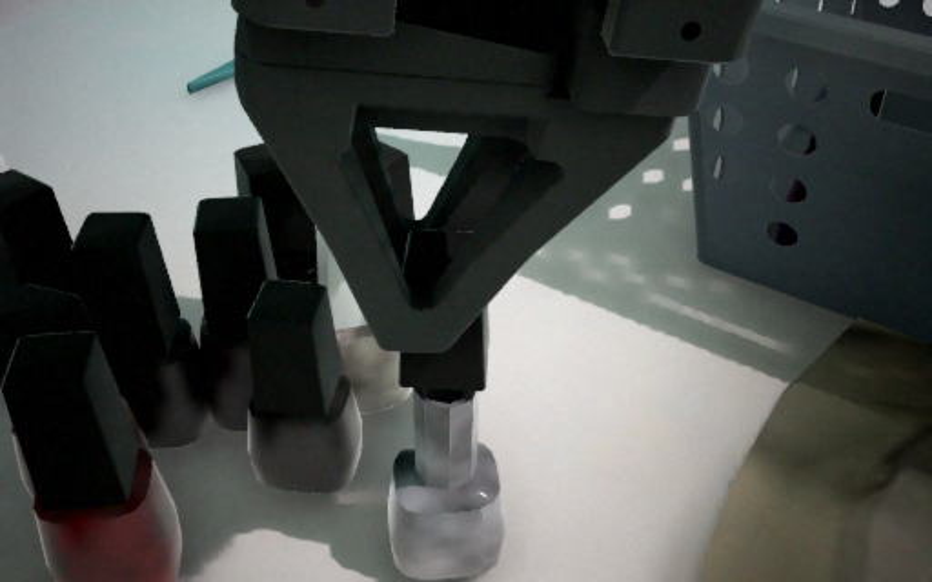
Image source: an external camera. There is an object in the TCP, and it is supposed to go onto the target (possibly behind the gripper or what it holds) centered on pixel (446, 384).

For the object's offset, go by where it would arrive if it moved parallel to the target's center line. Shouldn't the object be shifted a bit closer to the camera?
Yes

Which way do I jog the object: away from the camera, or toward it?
toward

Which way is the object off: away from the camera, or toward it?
away

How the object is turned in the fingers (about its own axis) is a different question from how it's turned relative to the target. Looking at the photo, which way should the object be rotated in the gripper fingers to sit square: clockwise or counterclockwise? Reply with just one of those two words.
counterclockwise

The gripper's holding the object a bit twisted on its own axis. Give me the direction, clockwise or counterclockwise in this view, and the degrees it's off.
Clockwise, 8.8°
